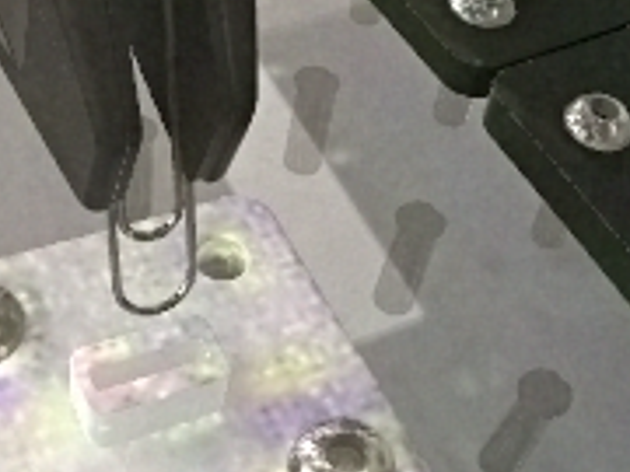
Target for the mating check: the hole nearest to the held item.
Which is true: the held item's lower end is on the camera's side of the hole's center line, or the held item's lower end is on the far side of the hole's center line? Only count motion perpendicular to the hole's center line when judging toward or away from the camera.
Far side
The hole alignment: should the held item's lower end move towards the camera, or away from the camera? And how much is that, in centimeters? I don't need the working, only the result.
Towards, 0.47 cm
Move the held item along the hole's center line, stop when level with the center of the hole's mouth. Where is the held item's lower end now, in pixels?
(157, 318)
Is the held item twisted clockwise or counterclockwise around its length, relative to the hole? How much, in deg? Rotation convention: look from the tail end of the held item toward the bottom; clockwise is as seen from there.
Counterclockwise, 2 deg
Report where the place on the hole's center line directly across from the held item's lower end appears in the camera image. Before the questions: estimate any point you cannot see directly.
(150, 359)
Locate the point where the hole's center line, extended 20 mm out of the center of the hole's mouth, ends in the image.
(157, 211)
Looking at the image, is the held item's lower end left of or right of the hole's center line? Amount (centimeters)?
Right, 0.04 cm
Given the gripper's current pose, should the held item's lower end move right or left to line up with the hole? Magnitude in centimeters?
Left, 0.04 cm
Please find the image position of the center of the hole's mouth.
(149, 363)
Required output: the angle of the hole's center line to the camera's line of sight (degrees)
31 deg
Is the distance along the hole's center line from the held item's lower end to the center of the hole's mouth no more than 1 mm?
Yes
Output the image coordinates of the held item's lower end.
(157, 313)
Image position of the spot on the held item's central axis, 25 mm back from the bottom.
(139, 47)
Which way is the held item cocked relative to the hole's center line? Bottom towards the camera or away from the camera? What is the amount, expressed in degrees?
Towards, 17 deg
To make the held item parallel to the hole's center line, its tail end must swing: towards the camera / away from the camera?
Towards
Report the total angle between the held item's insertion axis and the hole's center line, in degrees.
18 deg
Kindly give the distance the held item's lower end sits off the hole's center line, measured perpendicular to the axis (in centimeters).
0.47 cm
